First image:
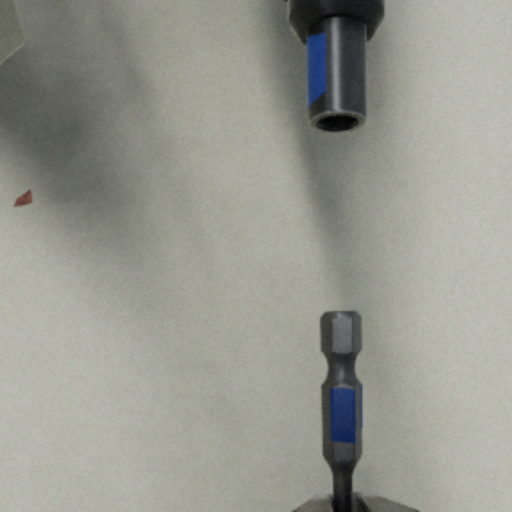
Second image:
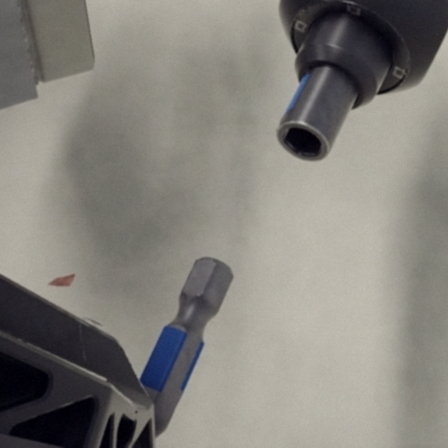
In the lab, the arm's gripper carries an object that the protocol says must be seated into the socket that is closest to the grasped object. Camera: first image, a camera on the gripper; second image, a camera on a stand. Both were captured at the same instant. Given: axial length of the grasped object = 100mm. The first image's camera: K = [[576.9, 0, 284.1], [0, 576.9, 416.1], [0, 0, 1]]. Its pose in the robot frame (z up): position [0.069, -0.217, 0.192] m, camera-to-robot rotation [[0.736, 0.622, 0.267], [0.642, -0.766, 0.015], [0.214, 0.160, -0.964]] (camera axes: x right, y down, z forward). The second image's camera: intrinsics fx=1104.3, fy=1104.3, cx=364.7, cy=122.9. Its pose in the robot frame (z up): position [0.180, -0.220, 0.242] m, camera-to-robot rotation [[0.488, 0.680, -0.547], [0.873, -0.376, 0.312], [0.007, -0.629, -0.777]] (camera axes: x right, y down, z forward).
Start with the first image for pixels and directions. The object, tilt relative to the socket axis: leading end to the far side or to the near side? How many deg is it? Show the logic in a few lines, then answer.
If it were straight, the object would be seen about 87° from end-on
It's seen about 91° from end-on
Its rear end leans 91 - 87 = 4° to the far side, so its leading end points to the near side
Final answer: near side, 4°

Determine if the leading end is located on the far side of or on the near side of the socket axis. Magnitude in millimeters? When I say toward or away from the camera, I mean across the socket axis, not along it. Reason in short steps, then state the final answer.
The first image: leading end at [340, 310], socket at [337, 123]
The second image: leading end at [215, 266], socket at [302, 142]
Let g be the gap along the axis, d the offset away from the first image's camera, and s the offset to the right in the first image
s ≈ 0.3 mm
In the first image it looks 28.5 mm out along the axis: 0.94 g + 0.34 d = 28.5
In the second image it looks -3.3 mm across the axis (right is positive): 0.59 d + 0.81 s = -3.3
Solving: g = 32.5 mm, d = -6.0 mm
Final answer: near side, 6.0 mm

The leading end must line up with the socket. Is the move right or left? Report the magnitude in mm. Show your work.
Leading end at [340, 310], socket at [337, 123]
Gap along the axis ≈ 32.5 mm
Pushed straight in, it lands at [339, 109]
Its miss has a component of 1.8 px right
Scale that way ≈ 5.96 px/mm
Offset = 1.8 / 5.96 = 0.3 mm
Final answer: left, 0.3 mm
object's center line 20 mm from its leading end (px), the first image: [342, 425]
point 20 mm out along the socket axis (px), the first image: [338, 241]
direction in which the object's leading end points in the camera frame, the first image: [-0.03, -0.98, -0.20]
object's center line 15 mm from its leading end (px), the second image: [176, 352]
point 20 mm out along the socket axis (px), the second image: [258, 229]
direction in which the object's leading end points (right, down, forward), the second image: [0.30, -0.76, 0.58]
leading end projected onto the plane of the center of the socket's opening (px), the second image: [293, 117]

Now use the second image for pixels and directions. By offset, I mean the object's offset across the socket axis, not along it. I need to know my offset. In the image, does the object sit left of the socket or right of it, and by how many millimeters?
Left of it, 3.4 mm

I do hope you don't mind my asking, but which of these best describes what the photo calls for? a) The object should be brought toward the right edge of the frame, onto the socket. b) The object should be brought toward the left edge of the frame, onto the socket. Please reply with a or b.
a

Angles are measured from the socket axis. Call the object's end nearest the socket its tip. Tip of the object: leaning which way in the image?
Left

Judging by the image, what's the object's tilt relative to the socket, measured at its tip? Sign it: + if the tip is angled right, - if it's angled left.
-3°

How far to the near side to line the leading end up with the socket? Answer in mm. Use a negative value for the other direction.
-5.1

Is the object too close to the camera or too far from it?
Too close
